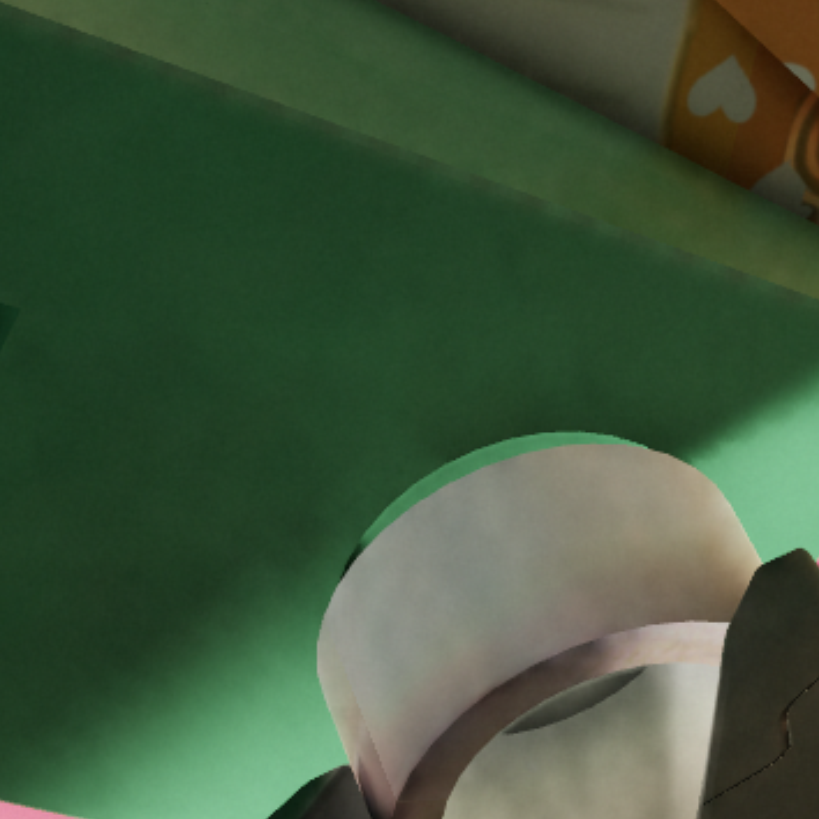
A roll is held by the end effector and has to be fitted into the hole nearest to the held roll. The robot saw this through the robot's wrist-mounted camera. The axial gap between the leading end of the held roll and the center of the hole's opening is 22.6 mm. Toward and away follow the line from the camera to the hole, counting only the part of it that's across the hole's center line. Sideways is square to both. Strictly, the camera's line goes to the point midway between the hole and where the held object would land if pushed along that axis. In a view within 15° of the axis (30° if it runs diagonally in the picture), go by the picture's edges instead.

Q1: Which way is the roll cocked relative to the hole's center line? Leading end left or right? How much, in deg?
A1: Left, 0.1 degrees
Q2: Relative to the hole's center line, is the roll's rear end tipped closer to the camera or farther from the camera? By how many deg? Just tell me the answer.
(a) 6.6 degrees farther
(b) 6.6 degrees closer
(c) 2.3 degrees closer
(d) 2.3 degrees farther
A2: a
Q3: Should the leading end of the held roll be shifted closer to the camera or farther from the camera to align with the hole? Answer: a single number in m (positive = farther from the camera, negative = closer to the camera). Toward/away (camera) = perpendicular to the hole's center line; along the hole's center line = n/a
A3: 0.0193
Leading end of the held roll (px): (531, 612)
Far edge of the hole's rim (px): (584, 723)
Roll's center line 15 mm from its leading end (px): (597, 754)
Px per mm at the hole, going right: 11.4
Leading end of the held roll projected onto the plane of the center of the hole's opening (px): (453, 442)
